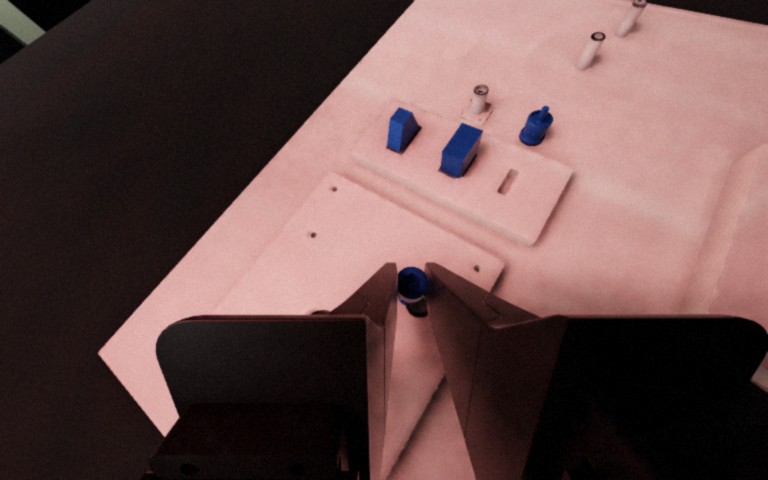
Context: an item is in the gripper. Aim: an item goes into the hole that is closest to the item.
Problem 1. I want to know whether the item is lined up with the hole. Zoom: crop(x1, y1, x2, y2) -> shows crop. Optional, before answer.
crop(350, 250, 450, 350)
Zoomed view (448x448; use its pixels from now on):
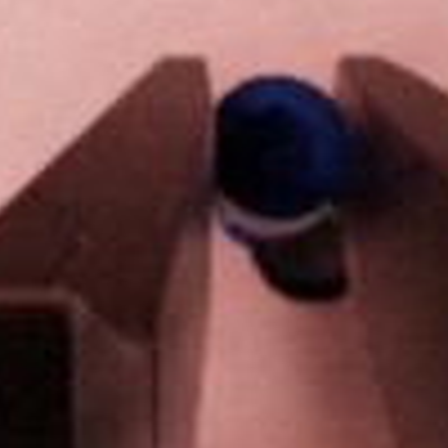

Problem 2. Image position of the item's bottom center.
(252, 208)

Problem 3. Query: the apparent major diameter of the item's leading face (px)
79 px

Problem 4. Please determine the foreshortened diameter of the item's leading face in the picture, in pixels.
75 px

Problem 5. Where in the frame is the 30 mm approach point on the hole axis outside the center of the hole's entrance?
(302, 184)

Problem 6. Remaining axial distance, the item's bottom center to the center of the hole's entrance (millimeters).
Unclear from nearly end-on: about 0 to 6 mm. A look from the side would help.

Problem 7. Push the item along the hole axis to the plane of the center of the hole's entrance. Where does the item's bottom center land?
(253, 212)

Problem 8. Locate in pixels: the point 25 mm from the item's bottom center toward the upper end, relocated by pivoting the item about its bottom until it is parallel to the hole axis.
(234, 157)

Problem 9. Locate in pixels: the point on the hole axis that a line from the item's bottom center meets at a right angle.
(309, 235)

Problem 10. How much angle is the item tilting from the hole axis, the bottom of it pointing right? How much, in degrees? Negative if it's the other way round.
-8

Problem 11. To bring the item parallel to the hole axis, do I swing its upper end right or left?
Left

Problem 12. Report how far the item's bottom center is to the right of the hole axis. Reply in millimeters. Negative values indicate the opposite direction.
-5.8

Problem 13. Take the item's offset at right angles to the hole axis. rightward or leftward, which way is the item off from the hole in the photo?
leftward

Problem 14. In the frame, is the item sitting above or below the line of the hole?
Above

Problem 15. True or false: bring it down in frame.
True
